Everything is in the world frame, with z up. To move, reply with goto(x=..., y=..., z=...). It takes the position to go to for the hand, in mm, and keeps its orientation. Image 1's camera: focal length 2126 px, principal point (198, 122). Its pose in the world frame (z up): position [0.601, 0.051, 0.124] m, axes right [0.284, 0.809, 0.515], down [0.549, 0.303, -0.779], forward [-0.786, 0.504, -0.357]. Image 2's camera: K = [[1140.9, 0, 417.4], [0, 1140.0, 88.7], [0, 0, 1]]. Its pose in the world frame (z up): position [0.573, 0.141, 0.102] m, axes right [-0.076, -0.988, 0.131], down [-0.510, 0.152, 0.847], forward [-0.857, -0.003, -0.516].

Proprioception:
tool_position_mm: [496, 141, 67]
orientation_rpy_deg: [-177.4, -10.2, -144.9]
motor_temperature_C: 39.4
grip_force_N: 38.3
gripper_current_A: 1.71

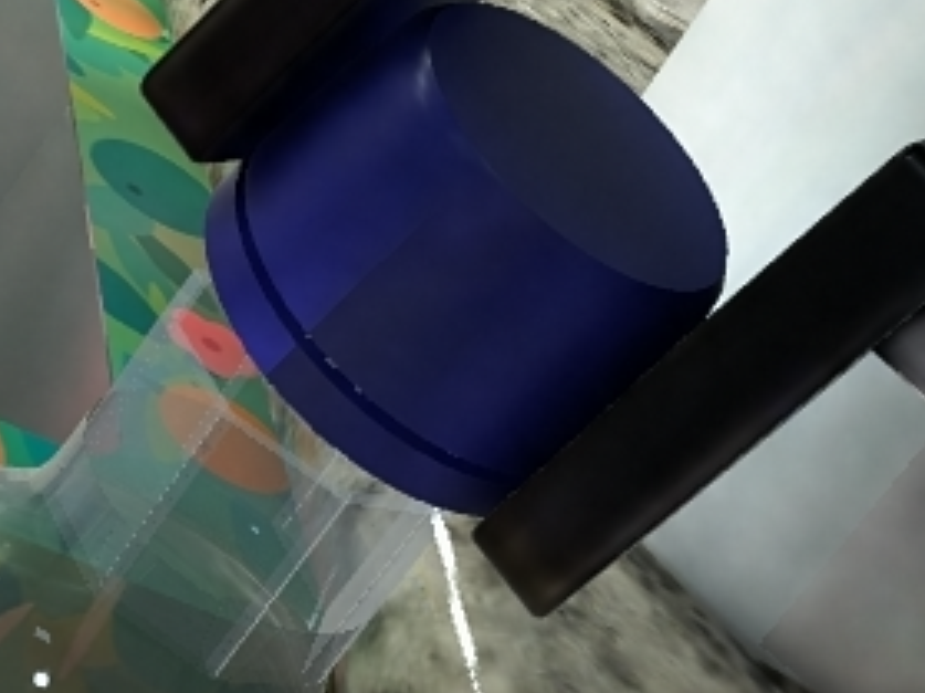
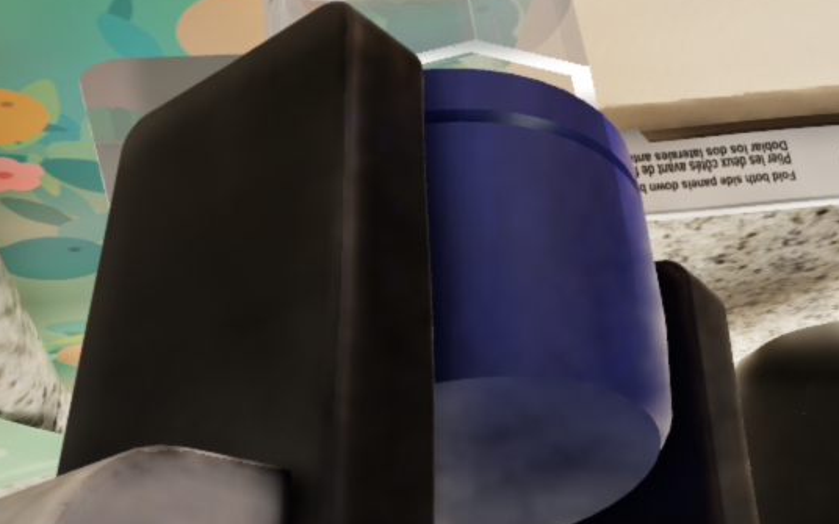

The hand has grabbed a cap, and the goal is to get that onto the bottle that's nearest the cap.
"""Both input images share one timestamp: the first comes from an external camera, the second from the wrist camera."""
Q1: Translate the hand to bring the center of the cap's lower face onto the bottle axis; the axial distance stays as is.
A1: goto(x=496, y=139, z=67)
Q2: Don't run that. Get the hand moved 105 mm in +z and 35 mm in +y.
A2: goto(x=496, y=176, z=172)
